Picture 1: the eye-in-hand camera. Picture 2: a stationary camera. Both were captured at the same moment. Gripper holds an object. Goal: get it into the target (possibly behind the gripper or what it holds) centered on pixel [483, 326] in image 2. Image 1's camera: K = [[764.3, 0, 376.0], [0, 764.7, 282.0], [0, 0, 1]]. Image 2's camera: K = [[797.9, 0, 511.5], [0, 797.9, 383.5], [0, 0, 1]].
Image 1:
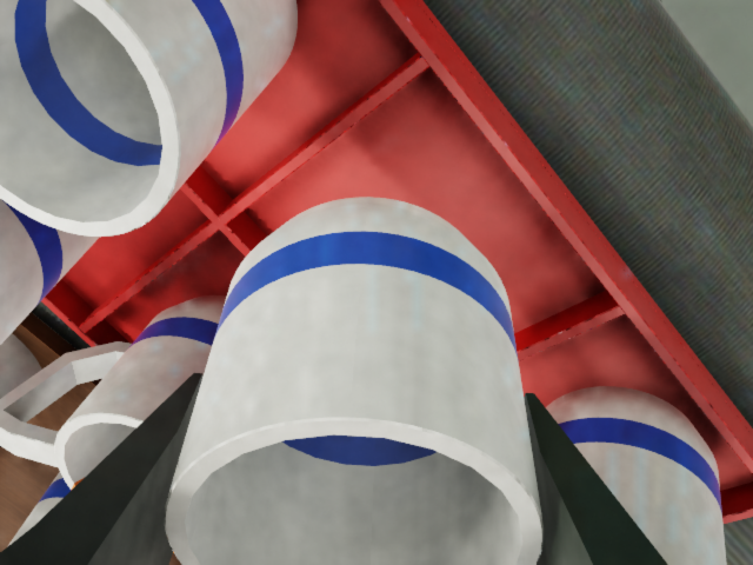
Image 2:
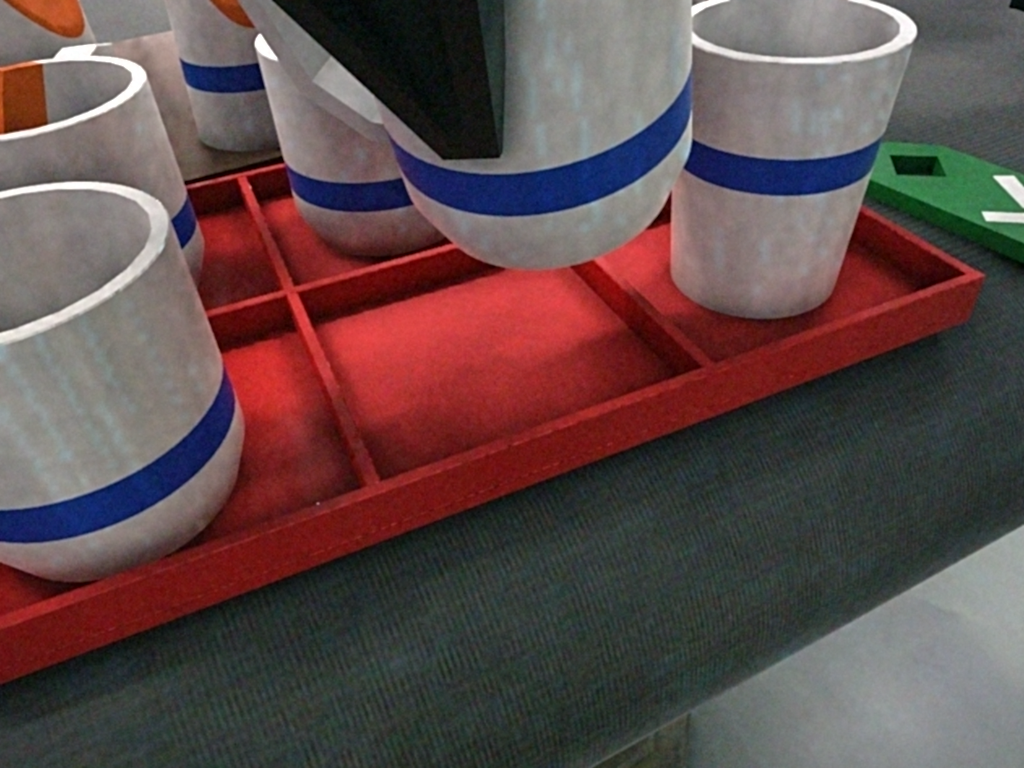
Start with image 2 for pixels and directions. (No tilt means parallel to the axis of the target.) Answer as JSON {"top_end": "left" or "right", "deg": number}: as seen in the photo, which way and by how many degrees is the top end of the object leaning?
{"top_end": "left", "deg": 8}

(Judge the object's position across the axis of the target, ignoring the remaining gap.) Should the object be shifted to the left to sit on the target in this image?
Yes

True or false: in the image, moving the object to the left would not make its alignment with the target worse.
True

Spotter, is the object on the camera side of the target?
Yes

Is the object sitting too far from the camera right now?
No

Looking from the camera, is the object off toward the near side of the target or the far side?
Near side

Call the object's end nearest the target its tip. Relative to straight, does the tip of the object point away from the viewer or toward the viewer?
away
